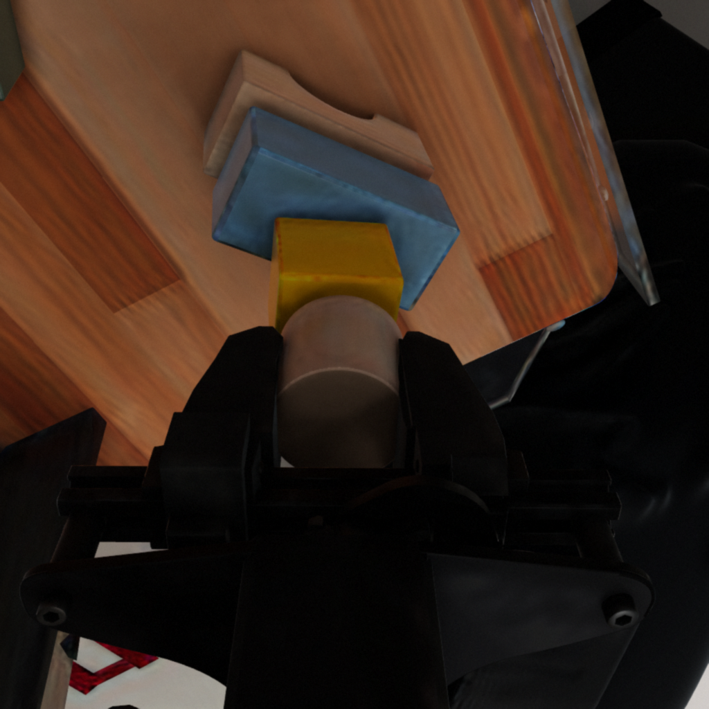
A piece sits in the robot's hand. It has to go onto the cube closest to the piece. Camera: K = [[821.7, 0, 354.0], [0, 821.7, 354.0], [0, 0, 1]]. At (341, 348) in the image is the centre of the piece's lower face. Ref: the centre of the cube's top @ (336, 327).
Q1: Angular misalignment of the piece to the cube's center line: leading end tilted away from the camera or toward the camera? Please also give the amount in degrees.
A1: 5° away
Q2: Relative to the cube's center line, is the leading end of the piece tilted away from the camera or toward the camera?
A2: away
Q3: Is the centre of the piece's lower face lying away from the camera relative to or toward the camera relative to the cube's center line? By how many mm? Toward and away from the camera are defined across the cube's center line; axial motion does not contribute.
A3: 0.2 mm away
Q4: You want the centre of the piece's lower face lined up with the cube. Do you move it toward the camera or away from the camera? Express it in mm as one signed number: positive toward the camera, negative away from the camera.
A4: 0.2
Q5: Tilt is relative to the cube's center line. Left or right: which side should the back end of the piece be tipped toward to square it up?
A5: Right
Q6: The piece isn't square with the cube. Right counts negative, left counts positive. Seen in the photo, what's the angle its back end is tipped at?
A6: 6°
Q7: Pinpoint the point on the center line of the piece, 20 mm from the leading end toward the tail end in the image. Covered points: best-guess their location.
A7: (341, 398)
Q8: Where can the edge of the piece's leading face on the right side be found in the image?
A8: (403, 340)
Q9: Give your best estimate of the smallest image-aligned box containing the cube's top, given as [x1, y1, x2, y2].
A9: [271, 274, 405, 375]
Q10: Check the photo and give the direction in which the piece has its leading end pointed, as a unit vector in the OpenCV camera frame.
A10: [-0.01, -0.55, 0.84]
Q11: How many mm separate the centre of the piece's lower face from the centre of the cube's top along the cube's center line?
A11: 8.1 mm
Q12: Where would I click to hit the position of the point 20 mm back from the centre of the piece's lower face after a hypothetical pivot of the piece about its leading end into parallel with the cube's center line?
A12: (351, 403)
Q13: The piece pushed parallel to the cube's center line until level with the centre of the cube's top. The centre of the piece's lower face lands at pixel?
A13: (337, 328)
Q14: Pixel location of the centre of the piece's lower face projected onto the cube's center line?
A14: (340, 347)
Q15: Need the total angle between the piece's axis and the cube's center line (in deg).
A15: 8
